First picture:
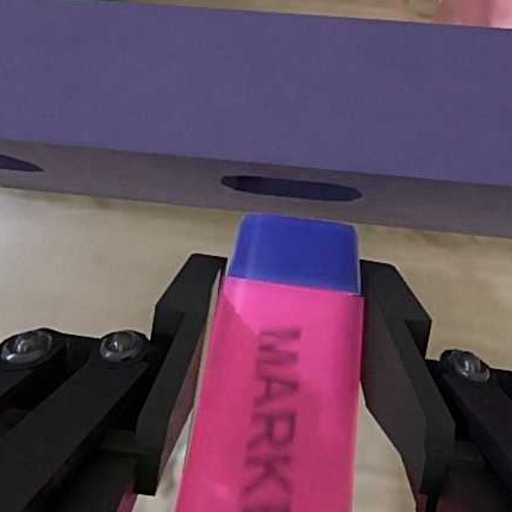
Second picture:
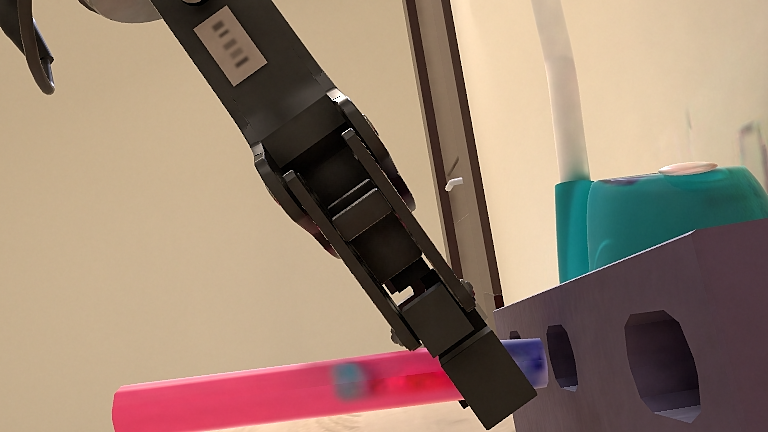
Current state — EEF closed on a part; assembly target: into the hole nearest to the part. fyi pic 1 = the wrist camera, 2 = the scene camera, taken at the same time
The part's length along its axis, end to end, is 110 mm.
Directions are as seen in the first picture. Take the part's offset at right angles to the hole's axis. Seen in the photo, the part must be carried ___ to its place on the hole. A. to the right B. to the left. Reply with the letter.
B
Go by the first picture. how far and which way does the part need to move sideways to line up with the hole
2.5 mm left
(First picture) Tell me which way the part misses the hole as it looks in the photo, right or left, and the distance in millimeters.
Right, 2.5 millimeters
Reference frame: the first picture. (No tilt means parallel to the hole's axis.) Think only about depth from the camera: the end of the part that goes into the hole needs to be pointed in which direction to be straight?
Toward the camera
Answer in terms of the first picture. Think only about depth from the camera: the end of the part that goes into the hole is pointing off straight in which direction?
Away from the camera
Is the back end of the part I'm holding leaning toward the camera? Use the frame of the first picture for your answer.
Yes.
